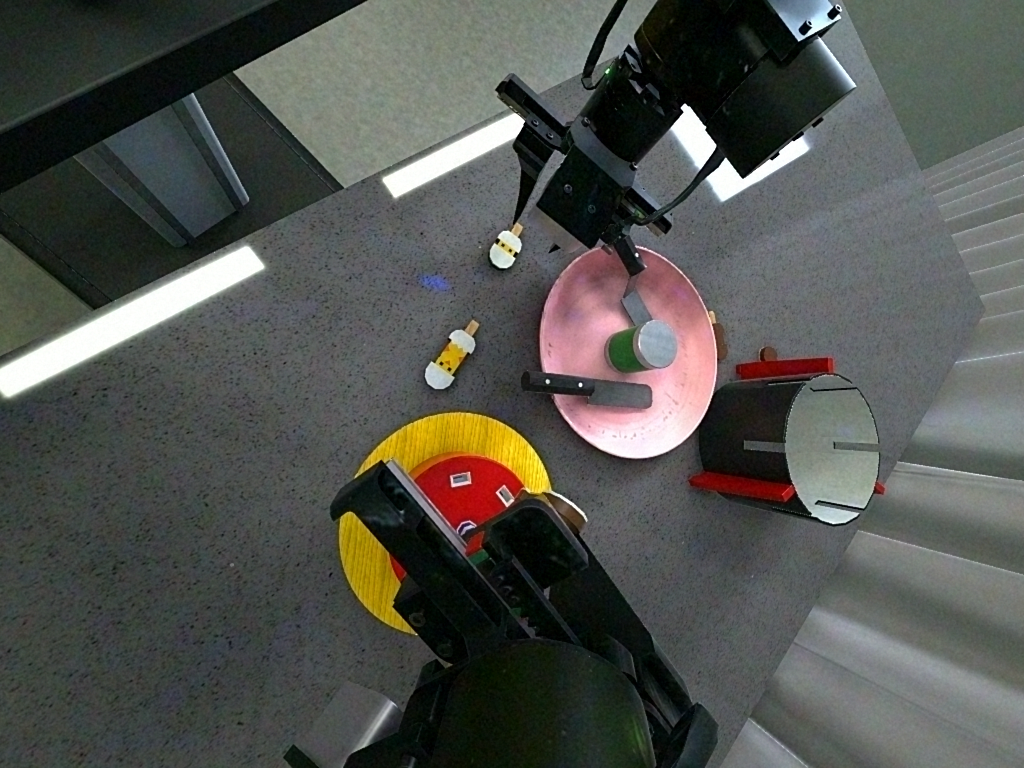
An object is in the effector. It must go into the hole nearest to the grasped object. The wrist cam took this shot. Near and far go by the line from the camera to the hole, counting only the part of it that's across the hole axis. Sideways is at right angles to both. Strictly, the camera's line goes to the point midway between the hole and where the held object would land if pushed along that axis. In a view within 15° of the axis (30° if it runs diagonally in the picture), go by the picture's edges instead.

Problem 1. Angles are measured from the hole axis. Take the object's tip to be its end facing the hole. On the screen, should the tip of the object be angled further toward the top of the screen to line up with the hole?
Yes

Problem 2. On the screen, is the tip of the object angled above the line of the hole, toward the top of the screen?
No

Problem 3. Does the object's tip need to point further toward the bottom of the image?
No

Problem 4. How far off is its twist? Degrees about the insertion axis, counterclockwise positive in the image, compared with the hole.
+10.2
